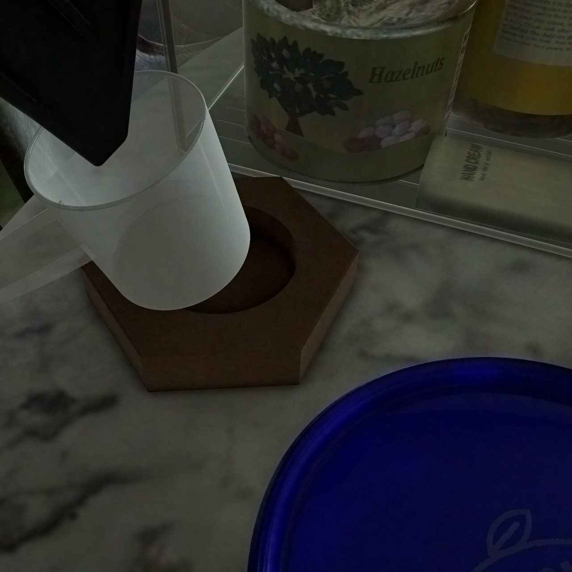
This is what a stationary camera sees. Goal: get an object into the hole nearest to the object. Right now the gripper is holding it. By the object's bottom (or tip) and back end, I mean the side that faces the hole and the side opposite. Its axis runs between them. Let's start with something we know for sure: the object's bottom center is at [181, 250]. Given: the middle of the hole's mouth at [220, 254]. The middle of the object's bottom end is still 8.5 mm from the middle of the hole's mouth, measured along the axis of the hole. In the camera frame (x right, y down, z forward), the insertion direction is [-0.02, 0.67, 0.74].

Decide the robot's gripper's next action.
Swing the object's back end 14° right and 6° farther from the camera, pivoting on its bottom. Shift the object 11.8 mm right and 5.5 mm farther from the camera. Then slide it straight in.
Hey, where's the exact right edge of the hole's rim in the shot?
[296, 247]
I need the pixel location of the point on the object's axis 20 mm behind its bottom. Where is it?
[157, 208]
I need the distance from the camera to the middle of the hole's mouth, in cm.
21.4 cm
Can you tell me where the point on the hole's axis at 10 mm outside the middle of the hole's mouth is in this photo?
[218, 231]
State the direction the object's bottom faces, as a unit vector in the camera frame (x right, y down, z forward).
[0.21, 0.54, 0.81]
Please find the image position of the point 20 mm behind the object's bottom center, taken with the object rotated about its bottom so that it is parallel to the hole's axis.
[174, 200]
